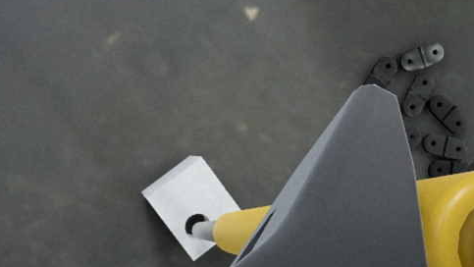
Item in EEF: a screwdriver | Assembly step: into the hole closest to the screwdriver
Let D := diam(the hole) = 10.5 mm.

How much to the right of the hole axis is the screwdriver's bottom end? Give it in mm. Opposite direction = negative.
-0.2

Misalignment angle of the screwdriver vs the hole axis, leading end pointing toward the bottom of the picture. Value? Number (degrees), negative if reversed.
+7

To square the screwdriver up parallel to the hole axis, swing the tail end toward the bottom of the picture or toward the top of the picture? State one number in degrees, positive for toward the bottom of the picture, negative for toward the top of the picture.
+7

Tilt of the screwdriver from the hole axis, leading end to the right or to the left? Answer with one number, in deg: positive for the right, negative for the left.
+3

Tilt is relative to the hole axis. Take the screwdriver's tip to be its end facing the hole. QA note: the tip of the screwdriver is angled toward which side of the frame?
Right
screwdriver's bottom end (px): (200,230)
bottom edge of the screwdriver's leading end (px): (200,239)
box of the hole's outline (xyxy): [185, 213, 211, 240]
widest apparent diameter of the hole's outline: 27 px
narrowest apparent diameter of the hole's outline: 26 px
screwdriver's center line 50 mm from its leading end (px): (213,231)
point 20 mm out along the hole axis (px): (205,233)

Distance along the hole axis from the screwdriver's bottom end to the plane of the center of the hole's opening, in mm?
Hard to tell from nearly end-on: probably 0 to 15 mm. A side view would help.
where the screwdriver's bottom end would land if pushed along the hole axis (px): (197,228)
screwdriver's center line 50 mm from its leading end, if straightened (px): (221,249)
